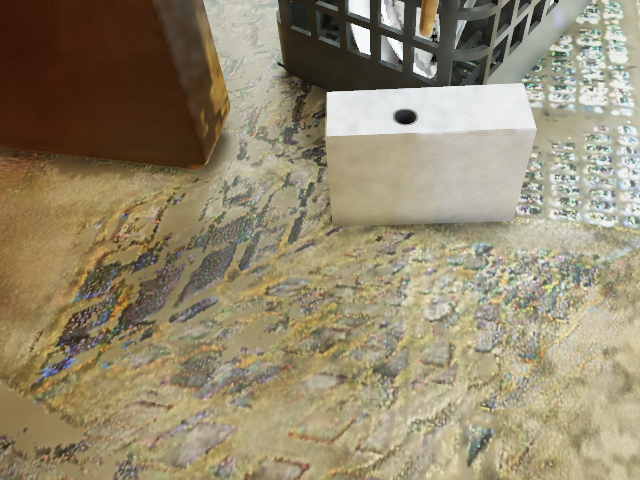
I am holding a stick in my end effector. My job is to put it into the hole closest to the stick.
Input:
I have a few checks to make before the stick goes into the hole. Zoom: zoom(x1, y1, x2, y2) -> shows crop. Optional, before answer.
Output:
zoom(340, 0, 520, 180)
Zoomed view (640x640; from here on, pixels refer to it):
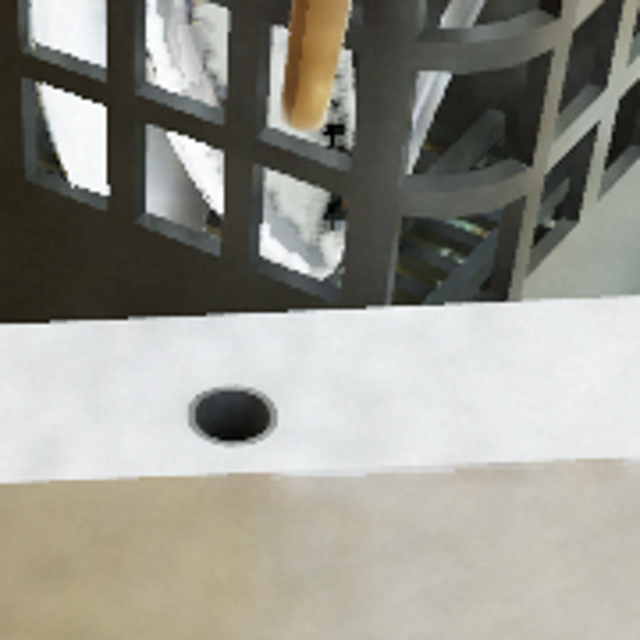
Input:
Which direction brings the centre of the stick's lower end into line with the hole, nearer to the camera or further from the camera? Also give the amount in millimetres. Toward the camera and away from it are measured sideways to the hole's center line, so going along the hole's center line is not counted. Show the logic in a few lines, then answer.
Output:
Leading end at [302, 116], hole at [232, 415]
Gap along the axis ≈ 28.2 mm
Pushed straight in, it lands at [281, 431]
Its miss has a component of 14.1 px nearer to the camera
Scale that way ≈ 8.6 px/mm
Offset = 14.1 / 8.6 = 1.6 mm
Final answer: 1.6 mm further
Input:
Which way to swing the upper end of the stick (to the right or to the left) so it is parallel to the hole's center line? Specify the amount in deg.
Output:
5 deg left
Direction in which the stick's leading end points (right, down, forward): [0.00, 0.57, 0.82]
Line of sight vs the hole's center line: 49 deg
